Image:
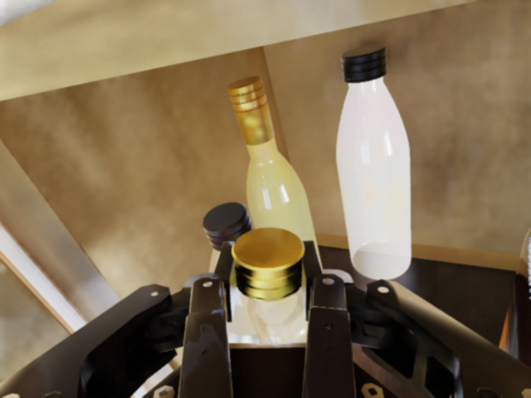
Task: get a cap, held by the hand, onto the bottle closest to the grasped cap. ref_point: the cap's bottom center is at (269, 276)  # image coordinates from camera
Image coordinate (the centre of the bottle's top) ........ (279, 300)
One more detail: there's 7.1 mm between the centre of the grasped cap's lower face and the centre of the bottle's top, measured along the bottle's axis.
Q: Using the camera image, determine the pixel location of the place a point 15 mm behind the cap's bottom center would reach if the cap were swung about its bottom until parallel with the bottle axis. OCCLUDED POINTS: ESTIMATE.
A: (261, 254)
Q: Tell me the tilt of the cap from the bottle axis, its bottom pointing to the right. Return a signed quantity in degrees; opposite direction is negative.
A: -13
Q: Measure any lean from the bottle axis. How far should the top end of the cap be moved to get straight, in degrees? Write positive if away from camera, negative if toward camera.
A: -2°
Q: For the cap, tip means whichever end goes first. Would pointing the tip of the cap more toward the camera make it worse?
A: Yes
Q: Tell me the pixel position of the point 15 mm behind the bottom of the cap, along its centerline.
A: (268, 251)
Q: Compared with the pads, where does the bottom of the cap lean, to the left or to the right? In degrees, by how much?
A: right, 1 degree
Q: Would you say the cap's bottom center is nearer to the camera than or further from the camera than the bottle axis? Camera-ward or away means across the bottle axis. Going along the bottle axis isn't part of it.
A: further
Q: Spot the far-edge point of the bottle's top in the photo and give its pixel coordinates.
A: (271, 277)
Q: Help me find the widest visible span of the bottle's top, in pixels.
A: 67 px
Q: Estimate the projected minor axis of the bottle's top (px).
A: 53 px
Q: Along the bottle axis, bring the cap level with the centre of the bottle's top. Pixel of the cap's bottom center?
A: (272, 286)
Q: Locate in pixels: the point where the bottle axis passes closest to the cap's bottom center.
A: (275, 290)
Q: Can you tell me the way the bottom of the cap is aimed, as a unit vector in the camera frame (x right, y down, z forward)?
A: [0.04, 0.89, 0.46]
